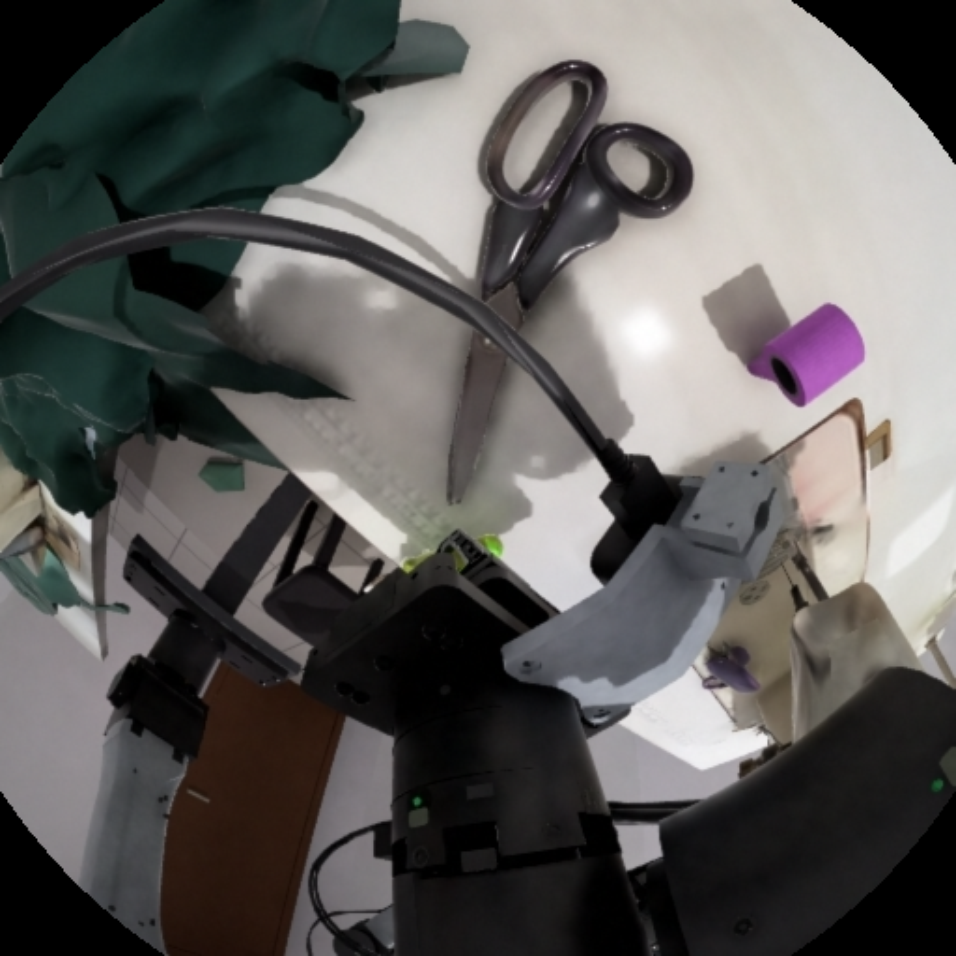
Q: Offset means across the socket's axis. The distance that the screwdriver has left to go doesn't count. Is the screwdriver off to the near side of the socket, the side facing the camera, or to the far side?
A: far
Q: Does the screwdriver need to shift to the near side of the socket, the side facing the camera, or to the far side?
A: near
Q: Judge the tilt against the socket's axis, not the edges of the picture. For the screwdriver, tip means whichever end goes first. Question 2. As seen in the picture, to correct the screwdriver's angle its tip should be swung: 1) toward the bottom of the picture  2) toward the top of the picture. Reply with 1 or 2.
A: 2
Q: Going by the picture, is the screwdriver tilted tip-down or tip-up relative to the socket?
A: tip-down
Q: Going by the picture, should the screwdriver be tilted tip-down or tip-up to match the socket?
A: tip-up
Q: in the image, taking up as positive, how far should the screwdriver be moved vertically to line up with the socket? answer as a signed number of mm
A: -3 mm
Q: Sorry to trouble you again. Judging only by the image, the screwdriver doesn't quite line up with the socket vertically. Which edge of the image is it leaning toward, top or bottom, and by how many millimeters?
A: Top, 3 mm
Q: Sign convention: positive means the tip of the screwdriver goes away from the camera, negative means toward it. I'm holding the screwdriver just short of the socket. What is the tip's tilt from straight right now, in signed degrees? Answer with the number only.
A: -15
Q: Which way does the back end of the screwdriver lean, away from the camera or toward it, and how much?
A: Away from the camera, 15 degrees.
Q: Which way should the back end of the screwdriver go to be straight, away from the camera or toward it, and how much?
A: Toward the camera, 15 degrees.
